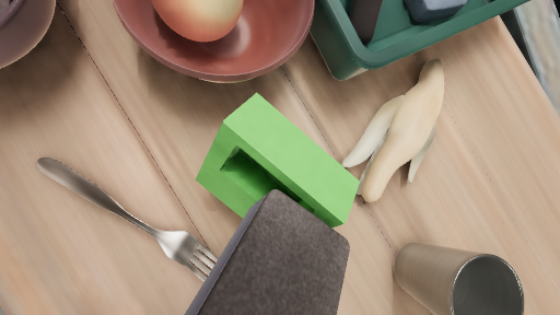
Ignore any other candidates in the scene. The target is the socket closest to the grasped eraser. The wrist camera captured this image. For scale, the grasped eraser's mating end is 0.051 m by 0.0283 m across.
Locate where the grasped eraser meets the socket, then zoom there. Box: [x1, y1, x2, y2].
[160, 15, 460, 315]
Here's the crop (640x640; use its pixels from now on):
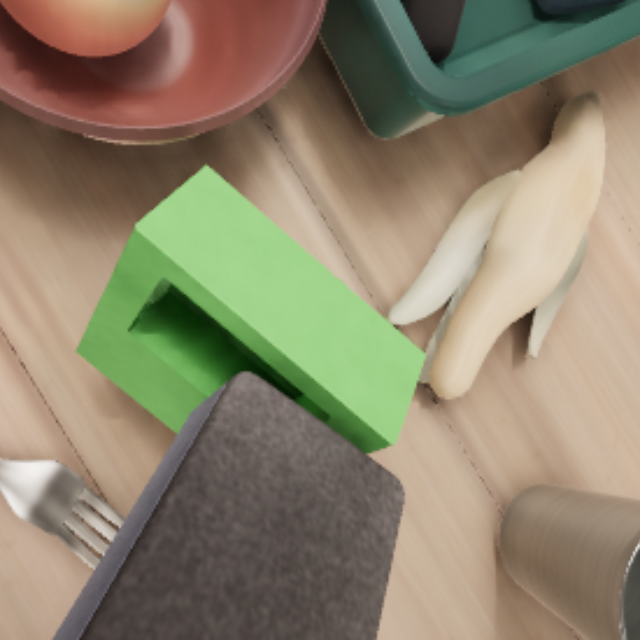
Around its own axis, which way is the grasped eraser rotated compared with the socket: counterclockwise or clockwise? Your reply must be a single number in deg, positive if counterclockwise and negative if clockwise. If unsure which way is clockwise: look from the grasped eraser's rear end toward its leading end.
0
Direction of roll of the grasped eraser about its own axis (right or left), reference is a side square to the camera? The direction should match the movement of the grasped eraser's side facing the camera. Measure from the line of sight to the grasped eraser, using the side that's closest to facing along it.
Right
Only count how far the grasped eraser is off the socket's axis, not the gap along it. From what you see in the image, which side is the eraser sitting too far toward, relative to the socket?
The right
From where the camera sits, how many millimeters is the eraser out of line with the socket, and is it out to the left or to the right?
26.4 mm, to the right
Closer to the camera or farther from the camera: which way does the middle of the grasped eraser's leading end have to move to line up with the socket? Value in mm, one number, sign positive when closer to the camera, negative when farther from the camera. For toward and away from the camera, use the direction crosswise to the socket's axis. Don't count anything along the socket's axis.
0.4
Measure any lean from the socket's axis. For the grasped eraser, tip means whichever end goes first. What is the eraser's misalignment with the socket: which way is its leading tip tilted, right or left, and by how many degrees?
Left, 4 degrees
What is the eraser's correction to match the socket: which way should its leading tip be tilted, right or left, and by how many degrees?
Right, 4 degrees
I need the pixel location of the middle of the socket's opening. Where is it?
[222, 371]
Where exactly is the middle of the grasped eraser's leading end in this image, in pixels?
[298, 439]
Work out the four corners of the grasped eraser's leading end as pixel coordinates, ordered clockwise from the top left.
[203, 404], [251, 363], [406, 479], [337, 501]
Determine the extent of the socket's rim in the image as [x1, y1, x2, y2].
[127, 275, 332, 448]
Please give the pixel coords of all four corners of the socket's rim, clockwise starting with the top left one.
[162, 275], [332, 417], [270, 448], [127, 331]
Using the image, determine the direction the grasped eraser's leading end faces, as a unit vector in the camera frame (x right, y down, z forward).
[0.39, -0.64, 0.66]
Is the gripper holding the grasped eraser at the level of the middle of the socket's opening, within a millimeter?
No
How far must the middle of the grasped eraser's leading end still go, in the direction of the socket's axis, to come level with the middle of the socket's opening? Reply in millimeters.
4.9 mm
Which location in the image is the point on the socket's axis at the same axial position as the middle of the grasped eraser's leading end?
[212, 384]
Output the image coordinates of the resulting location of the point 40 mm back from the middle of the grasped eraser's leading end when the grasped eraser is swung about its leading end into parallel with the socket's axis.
[221, 593]
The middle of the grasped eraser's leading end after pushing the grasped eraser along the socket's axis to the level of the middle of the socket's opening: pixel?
[306, 424]
